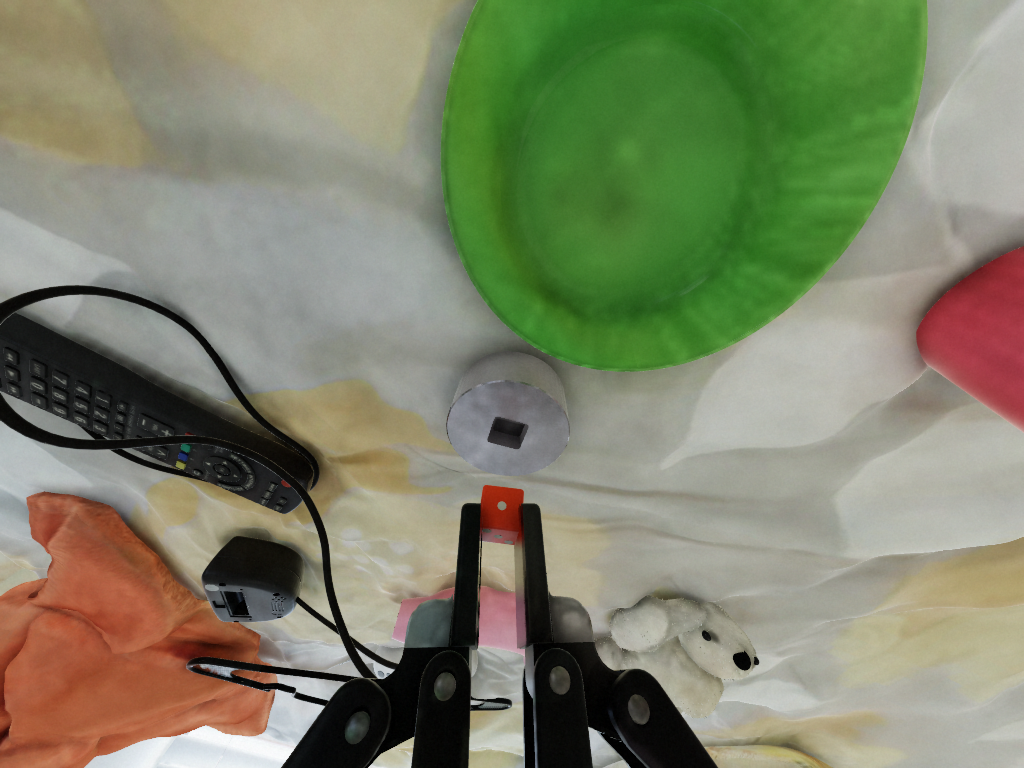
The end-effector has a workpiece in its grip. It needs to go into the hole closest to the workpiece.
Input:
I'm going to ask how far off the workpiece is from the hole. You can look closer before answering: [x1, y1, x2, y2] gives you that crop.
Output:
[390, 360, 560, 530]
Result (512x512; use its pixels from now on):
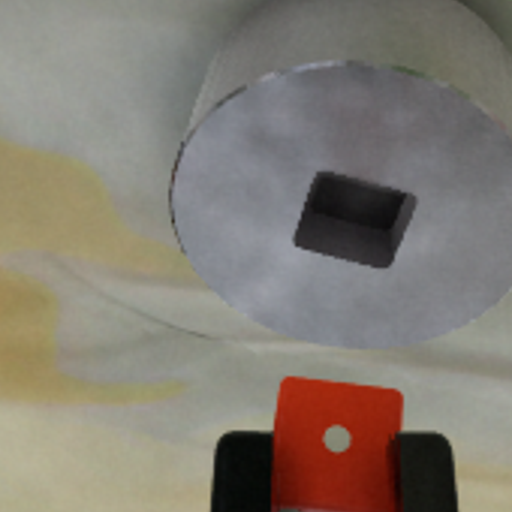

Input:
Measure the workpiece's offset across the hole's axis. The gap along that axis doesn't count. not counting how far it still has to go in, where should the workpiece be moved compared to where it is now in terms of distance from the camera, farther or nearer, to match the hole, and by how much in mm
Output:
nearer, 2.1 mm

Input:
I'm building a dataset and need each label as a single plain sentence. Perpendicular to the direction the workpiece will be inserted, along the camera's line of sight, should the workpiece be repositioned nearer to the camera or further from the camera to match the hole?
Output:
It should be repositioned nearer to the camera.

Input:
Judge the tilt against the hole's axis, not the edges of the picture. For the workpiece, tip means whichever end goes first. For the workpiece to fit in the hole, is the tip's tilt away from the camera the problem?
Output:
No

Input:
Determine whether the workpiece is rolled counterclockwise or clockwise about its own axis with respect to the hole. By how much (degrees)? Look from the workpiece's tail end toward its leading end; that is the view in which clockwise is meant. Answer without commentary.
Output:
counterclockwise, 10°

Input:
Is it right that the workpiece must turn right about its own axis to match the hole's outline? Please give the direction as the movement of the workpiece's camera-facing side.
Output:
yes
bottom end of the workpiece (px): (338, 406)
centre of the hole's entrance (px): (354, 221)
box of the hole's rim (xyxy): [290, 168, 420, 271]
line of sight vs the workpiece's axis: 64°
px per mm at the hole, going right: 6.4
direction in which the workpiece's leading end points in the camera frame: [0.08, -0.70, 0.71]
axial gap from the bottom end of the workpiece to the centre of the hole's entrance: 33.4 mm
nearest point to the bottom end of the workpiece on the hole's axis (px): (337, 395)
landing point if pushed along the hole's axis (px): (355, 232)
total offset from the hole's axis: 2.1 mm
